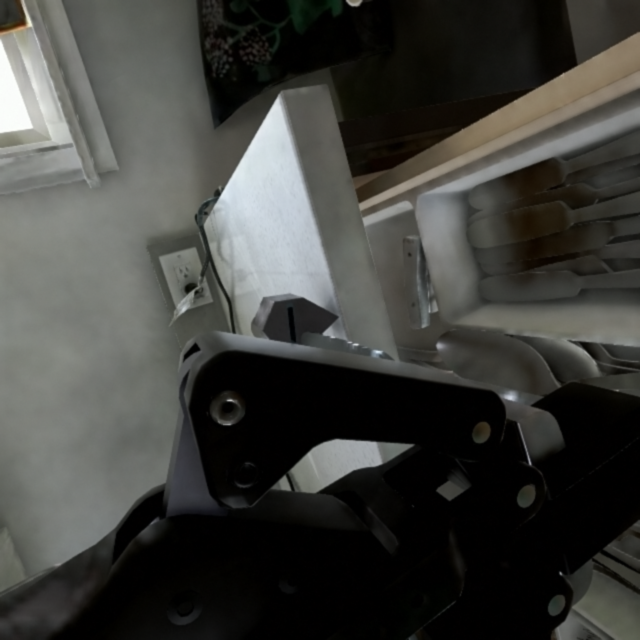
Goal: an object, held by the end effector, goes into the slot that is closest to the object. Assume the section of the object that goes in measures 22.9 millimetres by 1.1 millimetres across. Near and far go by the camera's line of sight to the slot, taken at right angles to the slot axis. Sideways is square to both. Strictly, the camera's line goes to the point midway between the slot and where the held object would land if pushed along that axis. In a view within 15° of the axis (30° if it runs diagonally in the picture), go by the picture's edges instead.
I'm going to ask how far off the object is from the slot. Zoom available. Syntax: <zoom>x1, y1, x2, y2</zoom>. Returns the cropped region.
<zoom>220, 270, 350, 400</zoom>
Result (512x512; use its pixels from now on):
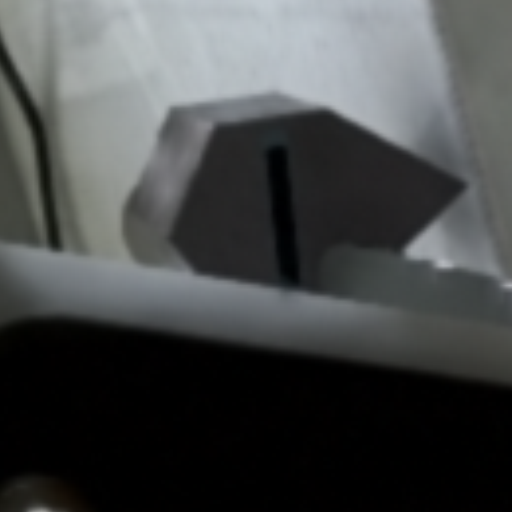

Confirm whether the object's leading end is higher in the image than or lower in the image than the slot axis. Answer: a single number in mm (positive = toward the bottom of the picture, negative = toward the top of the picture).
+7.7

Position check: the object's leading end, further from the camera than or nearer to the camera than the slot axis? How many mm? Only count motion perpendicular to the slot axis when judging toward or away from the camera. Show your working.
Leading end at (325, 293), slot at (283, 218)
Gap along the axis ≈ 15.5 mm
Pushed straight in, it lands at (295, 275)
Its miss has a component of 38.4 px further from the camera
Scale that way ≈ 5.3 px/mm
Offset = 38.4 / 5.3 = 7.2 mm
Answer: further, 7.2 mm

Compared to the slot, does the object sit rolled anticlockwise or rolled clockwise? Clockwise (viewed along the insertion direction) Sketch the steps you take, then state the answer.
Across its leading end, its midline runs from (317, 270) to (333, 315)
Matched to the slot, that would run from (322, 268) to (328, 317)
So it's rolled about 14° anticlockwise
Answer: anticlockwise

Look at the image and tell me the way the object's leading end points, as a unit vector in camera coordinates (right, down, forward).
[-0.46, -0.09, 0.88]

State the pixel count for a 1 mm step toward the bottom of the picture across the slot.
5.7

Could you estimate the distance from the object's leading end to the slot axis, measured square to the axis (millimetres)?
10.5 mm
